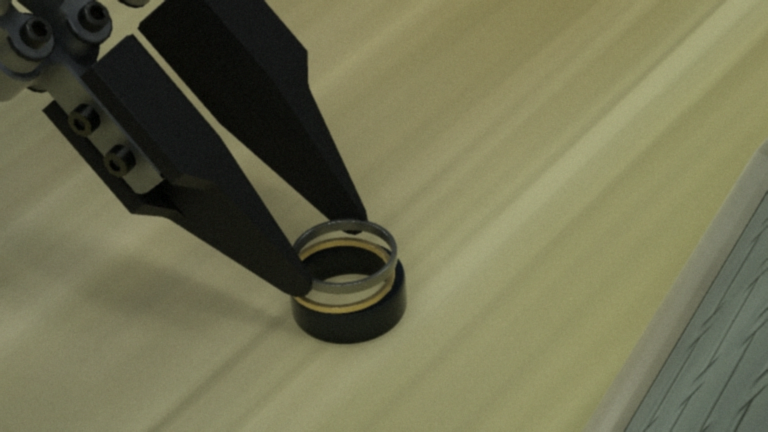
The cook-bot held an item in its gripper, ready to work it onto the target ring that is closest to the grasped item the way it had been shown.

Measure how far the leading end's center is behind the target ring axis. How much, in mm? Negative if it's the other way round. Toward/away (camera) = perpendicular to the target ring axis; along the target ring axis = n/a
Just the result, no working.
-0.3

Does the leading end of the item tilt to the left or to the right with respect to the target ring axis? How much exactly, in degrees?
0°

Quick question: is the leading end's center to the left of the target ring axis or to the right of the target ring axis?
Right

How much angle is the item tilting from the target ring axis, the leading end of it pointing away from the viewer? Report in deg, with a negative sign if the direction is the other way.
-1
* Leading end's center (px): (344, 260)
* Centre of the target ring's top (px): (340, 271)
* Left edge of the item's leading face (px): (291, 266)
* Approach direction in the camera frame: [0.06, 0.78, 0.62]
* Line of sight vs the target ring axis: 50°
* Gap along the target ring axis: 2.8 mm
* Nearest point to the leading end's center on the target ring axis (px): (339, 260)
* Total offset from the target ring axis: 1.1 mm
